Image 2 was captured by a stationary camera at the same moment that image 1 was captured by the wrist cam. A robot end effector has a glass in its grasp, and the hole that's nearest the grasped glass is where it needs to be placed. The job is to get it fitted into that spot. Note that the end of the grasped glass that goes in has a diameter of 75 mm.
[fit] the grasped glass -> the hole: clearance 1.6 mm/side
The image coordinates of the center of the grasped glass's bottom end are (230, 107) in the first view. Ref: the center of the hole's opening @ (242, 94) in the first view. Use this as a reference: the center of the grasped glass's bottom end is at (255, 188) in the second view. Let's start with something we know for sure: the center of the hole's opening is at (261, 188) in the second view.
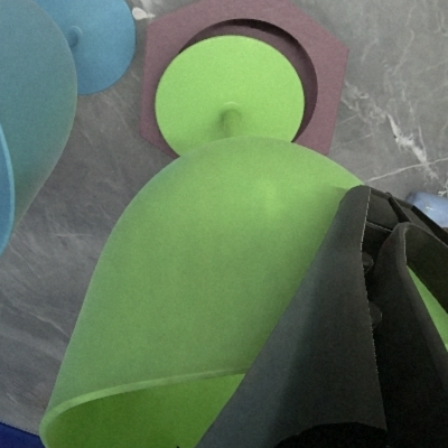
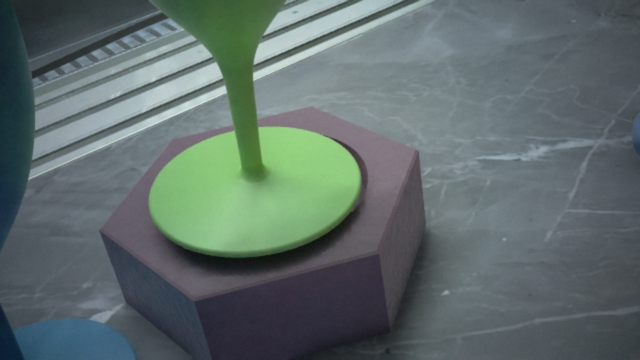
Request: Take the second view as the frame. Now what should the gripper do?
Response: Swing the glass's back end 3 degrees to the left and 2 degrees away from the viewer, pivoting on its leading end. Shift the glass 2.1 mm to the right and 8.2 mm away from the viewer. Then push it straight in.
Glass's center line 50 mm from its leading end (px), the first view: (236, 158)
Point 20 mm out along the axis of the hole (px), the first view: (245, 107)
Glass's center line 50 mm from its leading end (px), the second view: (235, 62)
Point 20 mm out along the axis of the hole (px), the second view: (250, 141)
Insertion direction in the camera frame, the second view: [0.15, 0.82, 0.56]
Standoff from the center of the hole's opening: 5.9 mm
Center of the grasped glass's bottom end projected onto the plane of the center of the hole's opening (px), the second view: (258, 201)
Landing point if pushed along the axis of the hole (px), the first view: (229, 104)
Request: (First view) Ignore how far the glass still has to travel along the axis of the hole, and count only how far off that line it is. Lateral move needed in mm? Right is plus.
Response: 7.4 mm
